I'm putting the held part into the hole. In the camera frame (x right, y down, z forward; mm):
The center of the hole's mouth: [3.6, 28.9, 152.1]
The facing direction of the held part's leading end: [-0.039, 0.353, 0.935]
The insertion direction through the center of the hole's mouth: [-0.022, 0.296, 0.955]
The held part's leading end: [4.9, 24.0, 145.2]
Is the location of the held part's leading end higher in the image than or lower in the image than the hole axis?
higher
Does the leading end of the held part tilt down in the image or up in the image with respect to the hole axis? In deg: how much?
down, 3 degrees
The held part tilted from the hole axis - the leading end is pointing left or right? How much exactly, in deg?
left, 1 degree
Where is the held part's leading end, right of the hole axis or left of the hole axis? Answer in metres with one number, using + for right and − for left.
0.001
